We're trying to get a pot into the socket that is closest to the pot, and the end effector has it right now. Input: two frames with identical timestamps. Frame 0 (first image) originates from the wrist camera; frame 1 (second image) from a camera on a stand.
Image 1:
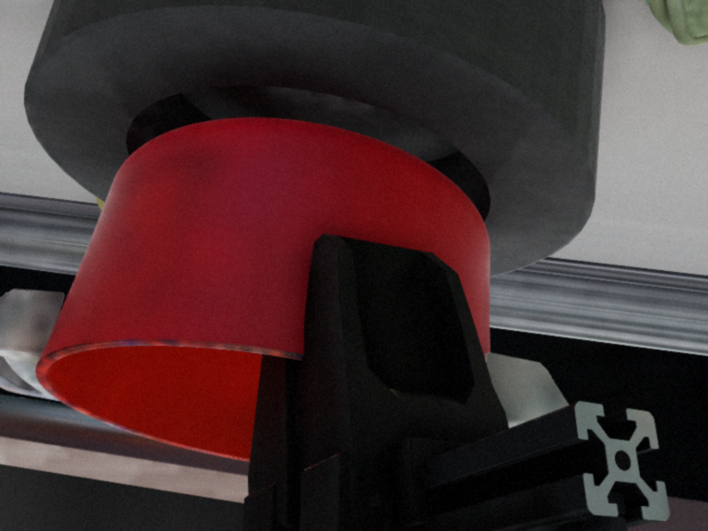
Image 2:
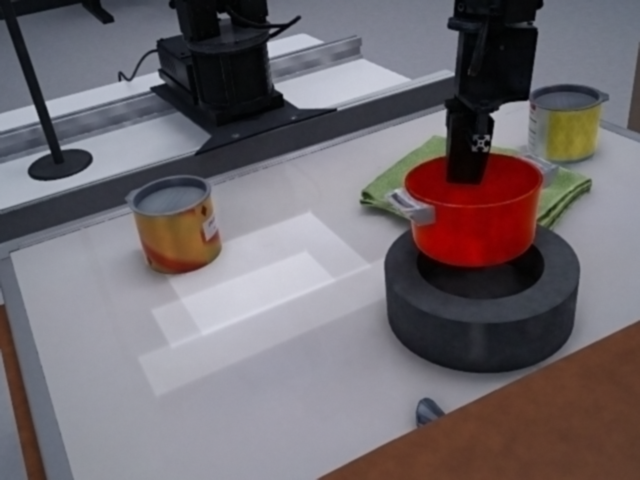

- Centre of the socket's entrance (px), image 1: (308, 187)
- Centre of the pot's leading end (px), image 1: (304, 212)
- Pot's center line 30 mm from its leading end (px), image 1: (281, 341)
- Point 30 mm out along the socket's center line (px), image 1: (284, 308)
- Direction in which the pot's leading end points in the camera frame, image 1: [0.13, -0.90, 0.41]
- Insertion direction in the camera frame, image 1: [0.16, -0.93, 0.35]
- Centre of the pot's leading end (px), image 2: (472, 239)
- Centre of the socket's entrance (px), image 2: (479, 260)
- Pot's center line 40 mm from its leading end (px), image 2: (472, 186)
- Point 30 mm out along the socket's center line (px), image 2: (480, 223)
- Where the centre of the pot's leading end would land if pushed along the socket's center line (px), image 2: (472, 253)
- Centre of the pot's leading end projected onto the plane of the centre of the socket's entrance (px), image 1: (313, 168)
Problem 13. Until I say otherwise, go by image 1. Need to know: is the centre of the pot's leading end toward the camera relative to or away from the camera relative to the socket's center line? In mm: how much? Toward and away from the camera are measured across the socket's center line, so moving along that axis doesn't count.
Toward, 10.4 mm
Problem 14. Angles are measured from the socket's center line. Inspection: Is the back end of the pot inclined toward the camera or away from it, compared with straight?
The back end is inclined 4° toward the camera.
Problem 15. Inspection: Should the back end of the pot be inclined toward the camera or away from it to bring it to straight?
The back end should be inclined 4° away from the camera.
